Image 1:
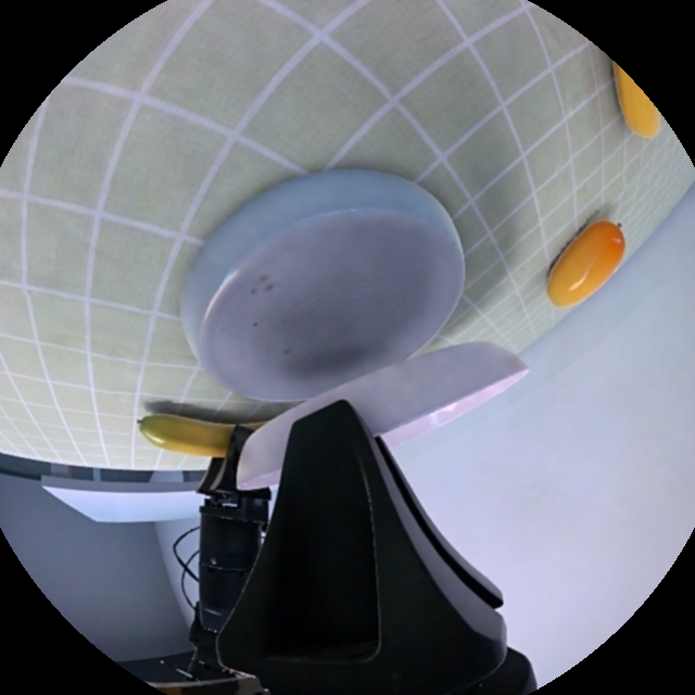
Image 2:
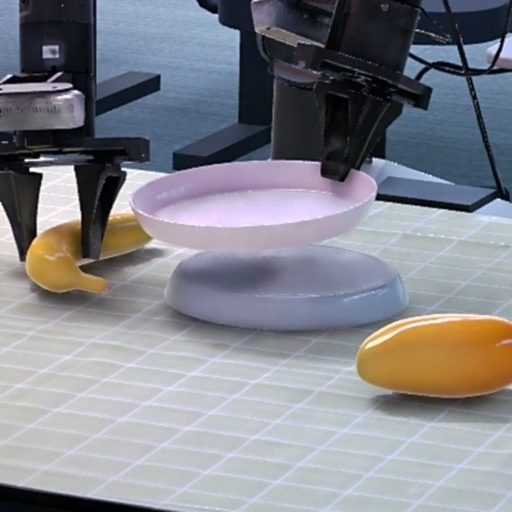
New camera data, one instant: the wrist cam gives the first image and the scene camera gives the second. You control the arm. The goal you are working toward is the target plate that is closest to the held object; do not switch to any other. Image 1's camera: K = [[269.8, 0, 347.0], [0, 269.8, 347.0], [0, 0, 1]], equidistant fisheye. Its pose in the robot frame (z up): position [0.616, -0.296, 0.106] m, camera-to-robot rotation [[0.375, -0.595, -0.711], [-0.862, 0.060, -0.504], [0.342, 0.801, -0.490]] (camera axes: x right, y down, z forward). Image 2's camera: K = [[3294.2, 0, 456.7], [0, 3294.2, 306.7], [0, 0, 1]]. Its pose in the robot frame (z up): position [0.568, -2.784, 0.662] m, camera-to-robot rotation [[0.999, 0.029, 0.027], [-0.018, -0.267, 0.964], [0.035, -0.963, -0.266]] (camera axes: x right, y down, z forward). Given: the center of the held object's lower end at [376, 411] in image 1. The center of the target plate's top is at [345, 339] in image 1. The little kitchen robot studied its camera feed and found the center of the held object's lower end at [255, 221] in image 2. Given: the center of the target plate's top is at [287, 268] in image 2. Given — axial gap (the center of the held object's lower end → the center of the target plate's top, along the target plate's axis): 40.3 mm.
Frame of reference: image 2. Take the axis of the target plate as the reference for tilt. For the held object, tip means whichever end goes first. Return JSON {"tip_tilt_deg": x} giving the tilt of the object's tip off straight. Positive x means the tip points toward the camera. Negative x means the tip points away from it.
{"tip_tilt_deg": -2}
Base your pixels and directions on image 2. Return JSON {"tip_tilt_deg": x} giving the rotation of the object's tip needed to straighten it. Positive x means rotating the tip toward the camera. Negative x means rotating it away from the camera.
{"tip_tilt_deg": 2}
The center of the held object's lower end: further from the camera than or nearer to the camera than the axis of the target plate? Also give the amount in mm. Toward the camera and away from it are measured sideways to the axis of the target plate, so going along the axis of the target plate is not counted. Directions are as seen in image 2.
16.8 mm nearer
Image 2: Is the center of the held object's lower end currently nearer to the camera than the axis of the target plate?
yes
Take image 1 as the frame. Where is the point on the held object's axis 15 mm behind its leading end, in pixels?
[385, 433]
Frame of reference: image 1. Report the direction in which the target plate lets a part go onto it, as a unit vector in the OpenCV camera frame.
[-0.34, -0.80, 0.49]
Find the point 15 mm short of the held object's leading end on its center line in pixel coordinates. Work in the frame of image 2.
[254, 201]
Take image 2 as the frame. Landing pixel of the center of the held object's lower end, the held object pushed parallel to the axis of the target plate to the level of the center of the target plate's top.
[254, 273]
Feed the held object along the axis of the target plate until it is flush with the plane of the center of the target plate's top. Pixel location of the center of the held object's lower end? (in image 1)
[354, 359]
